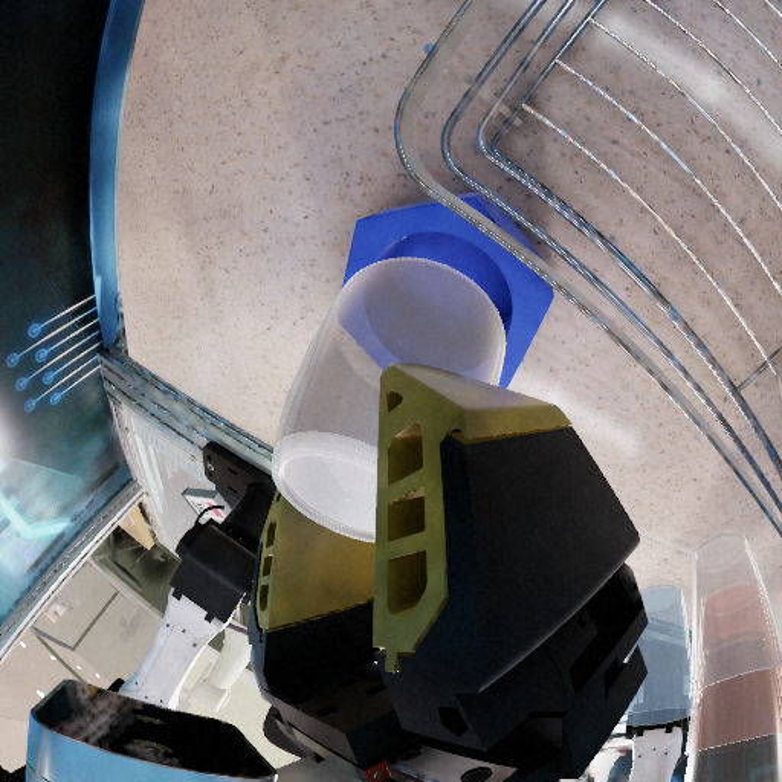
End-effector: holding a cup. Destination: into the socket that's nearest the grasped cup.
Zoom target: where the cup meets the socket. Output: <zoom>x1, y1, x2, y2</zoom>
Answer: <zoom>160, 180, 580, 600</zoom>
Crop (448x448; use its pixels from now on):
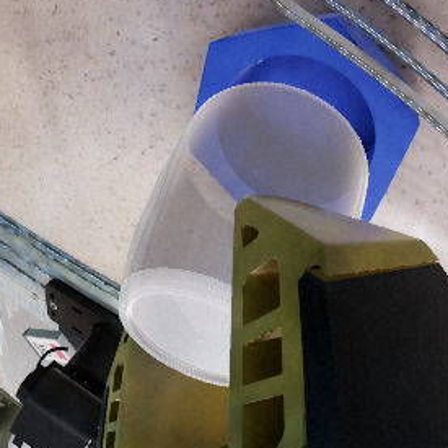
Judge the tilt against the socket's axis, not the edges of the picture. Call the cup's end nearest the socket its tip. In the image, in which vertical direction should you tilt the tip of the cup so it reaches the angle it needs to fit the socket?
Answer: Down
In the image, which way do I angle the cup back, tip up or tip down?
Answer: Tip down
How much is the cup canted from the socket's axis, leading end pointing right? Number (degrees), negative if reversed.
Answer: -3
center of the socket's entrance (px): (293, 135)
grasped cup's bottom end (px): (273, 169)
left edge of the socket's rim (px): (217, 125)
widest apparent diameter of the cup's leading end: 188 px
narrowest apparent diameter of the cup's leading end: 150 px
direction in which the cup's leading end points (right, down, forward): [0.29, -0.66, 0.70]
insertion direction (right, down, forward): [0.34, -0.53, 0.77]
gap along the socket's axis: 36 mm
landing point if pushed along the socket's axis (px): (294, 137)
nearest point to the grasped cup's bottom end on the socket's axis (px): (270, 168)
